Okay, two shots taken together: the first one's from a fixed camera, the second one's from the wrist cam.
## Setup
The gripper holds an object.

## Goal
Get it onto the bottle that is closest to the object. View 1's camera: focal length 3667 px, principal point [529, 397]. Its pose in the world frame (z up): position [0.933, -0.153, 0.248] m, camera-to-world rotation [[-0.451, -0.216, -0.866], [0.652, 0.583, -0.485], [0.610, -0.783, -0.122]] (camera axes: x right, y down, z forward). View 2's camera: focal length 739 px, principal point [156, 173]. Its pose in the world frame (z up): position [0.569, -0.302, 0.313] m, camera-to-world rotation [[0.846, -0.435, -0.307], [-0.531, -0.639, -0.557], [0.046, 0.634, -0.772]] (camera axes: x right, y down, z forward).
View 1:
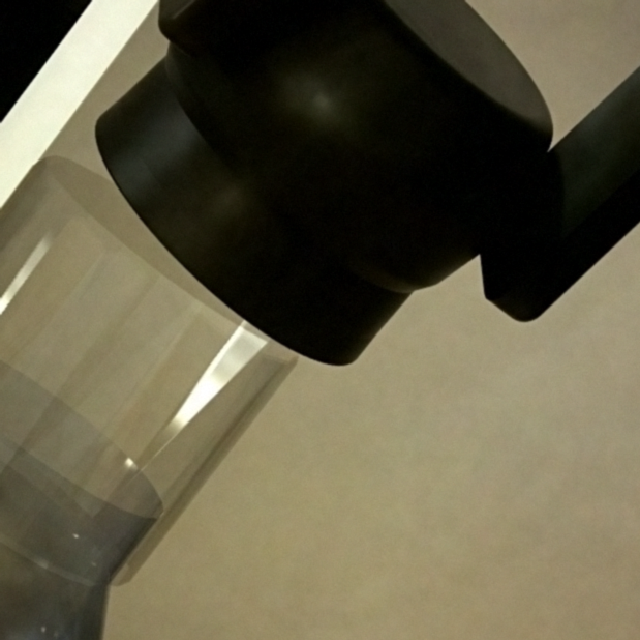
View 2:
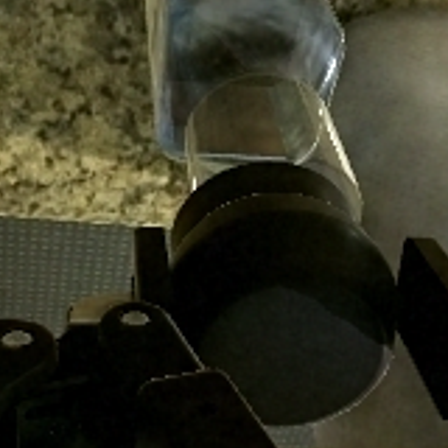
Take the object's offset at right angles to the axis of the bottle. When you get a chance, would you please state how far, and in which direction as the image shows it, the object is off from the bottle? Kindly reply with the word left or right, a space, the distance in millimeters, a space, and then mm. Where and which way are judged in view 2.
left 5.4 mm
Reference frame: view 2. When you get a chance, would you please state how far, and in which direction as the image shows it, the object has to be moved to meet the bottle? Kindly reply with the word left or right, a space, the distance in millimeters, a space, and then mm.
right 5.4 mm
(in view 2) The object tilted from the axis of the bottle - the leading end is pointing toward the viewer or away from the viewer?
Away
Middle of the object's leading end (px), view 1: [228, 239]
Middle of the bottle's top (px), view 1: [174, 251]
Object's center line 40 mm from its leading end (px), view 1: [427, 29]
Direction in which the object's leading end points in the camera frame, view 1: [-0.68, 0.68, 0.26]
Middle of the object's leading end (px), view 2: [262, 241]
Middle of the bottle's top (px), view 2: [279, 224]
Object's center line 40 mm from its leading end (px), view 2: [287, 350]
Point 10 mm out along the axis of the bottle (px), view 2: [286, 252]
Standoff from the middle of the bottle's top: 0.54 cm
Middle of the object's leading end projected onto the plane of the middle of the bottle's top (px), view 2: [259, 227]
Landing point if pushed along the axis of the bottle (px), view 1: [204, 270]
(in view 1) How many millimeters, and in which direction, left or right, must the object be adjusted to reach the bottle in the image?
4.7 mm, left
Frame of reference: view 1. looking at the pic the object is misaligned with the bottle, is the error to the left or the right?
to the right
